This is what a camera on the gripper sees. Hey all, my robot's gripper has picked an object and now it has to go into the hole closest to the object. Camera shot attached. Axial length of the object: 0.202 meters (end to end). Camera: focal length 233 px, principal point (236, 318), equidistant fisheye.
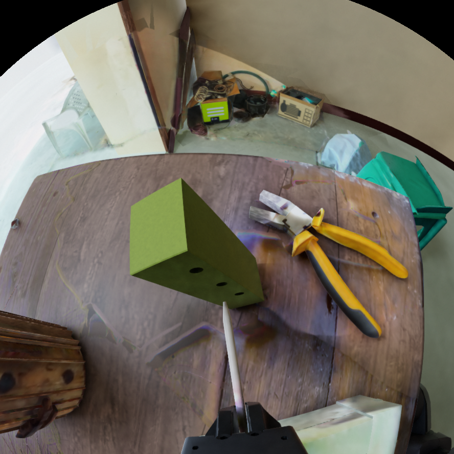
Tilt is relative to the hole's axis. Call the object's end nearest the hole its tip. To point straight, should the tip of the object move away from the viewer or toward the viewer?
toward
